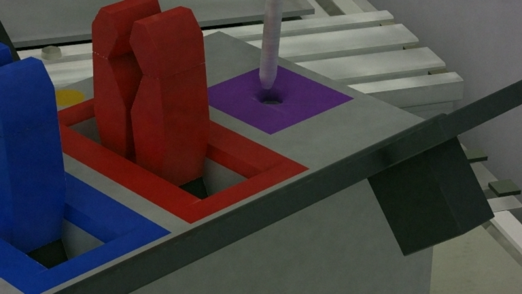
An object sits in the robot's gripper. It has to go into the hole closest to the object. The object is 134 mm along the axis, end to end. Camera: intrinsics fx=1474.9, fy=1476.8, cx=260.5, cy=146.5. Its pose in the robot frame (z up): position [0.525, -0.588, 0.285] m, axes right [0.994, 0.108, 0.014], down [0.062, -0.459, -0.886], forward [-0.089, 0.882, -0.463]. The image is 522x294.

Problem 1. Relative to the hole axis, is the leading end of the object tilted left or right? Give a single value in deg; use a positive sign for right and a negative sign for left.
-3.9
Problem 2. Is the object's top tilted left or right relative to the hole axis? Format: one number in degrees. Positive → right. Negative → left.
3.9
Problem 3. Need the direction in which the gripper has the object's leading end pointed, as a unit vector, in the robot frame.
[-0.06, -0.07, -1.00]
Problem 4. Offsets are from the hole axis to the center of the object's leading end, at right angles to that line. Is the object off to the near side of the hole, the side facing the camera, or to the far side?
far
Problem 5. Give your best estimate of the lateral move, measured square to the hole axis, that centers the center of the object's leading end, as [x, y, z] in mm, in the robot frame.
[1.7, -2.6, 0.0]
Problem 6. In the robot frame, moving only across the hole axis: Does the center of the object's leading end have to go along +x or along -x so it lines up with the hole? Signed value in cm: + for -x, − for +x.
-0.2
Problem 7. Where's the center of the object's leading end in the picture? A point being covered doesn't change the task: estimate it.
(266, 88)
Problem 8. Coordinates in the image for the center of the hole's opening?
(271, 96)
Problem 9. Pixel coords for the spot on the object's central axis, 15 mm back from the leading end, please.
(271, 39)
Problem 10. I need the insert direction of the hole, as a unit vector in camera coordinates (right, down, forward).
[-0.01, 0.89, 0.46]
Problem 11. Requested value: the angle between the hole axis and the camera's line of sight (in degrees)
64.4
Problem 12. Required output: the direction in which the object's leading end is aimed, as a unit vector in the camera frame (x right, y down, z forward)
[-0.08, 0.91, 0.41]
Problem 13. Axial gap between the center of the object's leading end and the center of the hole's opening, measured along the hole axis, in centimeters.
0.2 cm
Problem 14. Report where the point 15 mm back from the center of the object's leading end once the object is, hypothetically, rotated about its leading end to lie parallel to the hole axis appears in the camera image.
(267, 40)
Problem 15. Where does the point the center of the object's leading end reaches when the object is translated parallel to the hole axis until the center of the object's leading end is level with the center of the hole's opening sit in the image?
(266, 92)
